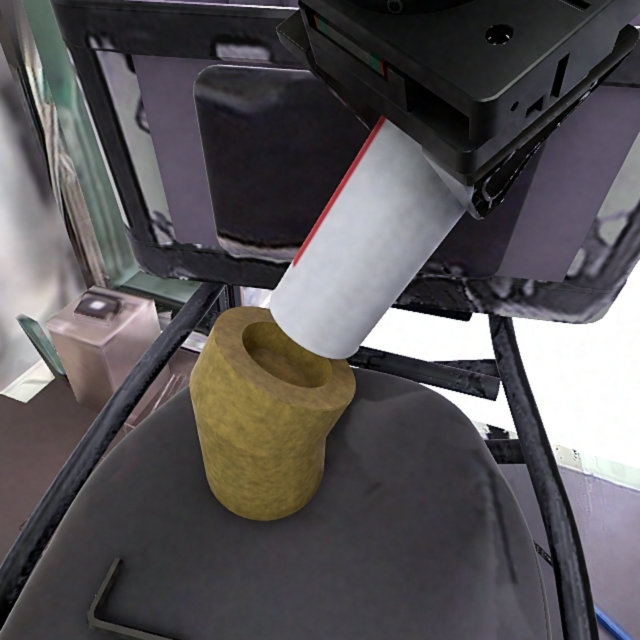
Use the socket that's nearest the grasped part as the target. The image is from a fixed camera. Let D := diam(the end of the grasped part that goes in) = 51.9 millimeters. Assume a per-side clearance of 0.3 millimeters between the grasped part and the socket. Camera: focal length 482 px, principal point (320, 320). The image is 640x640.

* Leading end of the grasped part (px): (314, 321)
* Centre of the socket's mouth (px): (288, 352)
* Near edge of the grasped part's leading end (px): (300, 346)

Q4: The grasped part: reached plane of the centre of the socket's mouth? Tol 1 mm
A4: No
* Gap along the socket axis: 24 mm
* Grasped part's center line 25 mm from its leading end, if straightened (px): (337, 281)
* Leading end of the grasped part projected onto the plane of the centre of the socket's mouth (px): (293, 357)

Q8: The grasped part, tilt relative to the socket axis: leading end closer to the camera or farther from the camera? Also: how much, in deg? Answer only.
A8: 4 degrees farther

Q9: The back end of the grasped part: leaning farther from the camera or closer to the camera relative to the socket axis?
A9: Closer

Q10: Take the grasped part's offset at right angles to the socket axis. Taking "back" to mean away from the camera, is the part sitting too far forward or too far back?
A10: too far forward

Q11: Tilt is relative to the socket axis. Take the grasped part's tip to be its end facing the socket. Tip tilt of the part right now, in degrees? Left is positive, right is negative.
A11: +4°
